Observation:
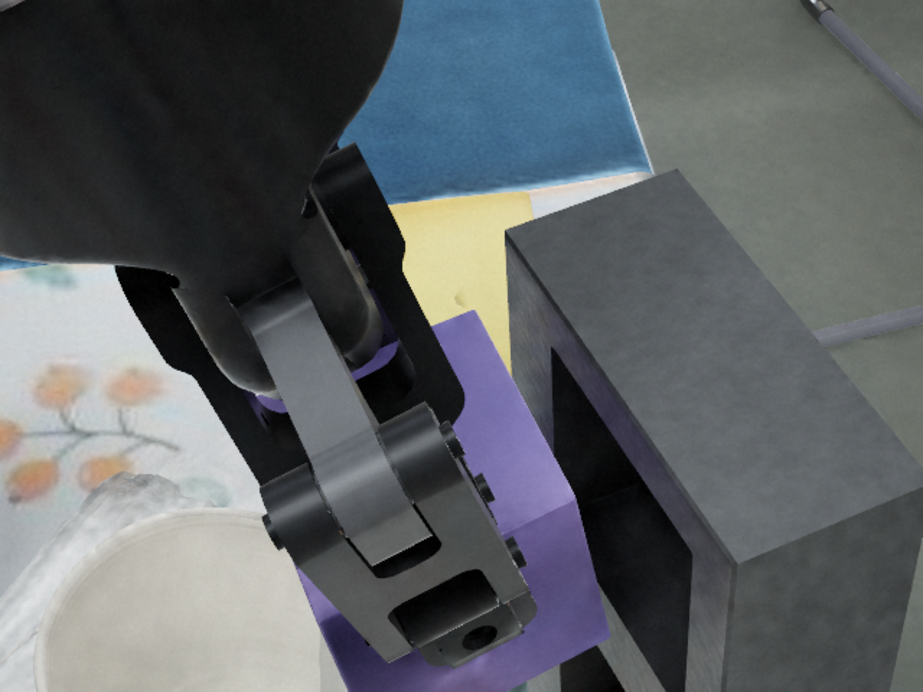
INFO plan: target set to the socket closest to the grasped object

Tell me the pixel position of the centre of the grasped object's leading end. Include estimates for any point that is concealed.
(544, 474)
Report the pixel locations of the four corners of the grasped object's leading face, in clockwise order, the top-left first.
(475, 306), (577, 496), (612, 639), (517, 456)
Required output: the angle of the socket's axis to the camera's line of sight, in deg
73°
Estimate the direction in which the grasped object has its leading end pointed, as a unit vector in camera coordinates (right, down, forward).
[0.92, -0.39, 0.09]
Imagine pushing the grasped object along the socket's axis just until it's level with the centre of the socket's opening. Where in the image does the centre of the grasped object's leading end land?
(576, 462)
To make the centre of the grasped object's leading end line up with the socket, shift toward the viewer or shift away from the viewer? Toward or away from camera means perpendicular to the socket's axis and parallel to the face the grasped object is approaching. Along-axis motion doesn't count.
toward
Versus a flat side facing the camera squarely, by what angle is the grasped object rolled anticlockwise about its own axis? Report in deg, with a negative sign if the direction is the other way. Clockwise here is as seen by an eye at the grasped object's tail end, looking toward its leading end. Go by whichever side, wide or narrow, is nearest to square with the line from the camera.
+35
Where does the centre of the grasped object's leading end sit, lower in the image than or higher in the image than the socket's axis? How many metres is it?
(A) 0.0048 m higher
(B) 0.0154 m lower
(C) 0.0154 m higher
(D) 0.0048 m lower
C
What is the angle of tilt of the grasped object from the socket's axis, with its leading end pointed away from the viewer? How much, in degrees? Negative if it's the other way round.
-9
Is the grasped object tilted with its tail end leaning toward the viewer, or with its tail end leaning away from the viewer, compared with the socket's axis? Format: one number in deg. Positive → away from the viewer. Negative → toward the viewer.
+9
